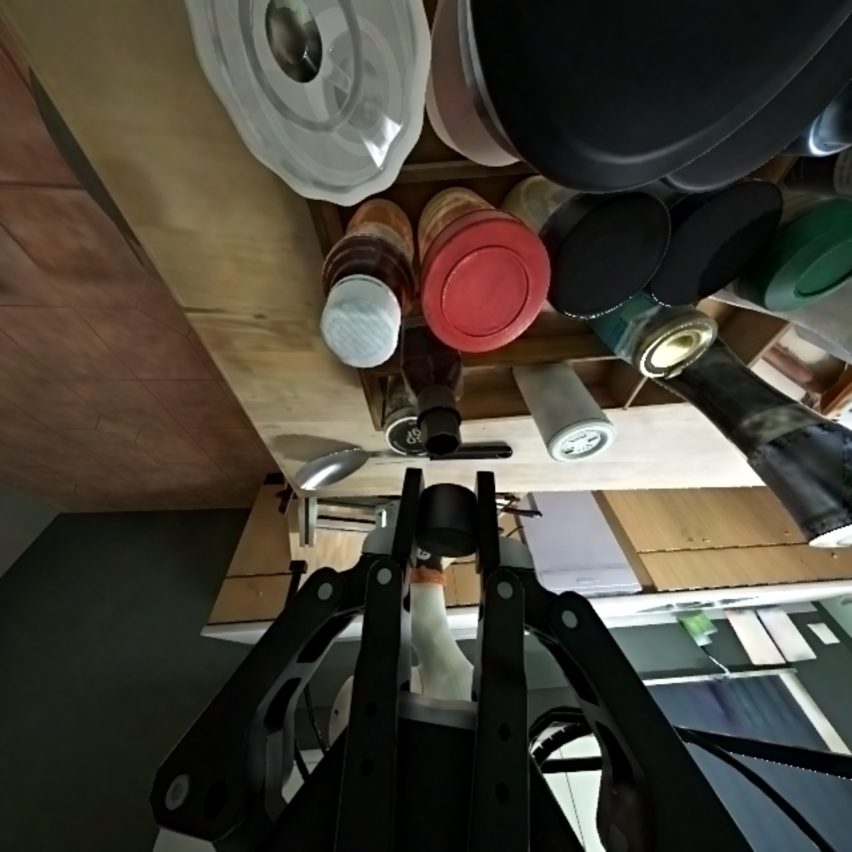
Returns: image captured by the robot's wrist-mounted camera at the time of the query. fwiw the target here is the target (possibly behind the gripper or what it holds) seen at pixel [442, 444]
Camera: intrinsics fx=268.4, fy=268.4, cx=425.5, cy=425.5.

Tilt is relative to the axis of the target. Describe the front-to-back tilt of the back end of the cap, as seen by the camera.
Leaning toward the camera

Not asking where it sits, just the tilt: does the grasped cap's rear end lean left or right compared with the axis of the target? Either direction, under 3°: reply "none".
left

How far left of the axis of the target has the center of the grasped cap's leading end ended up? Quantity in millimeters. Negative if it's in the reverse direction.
0
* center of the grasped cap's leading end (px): [448, 500]
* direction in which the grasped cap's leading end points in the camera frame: [0.11, -0.68, 0.72]
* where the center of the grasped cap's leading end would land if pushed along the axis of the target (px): [441, 444]
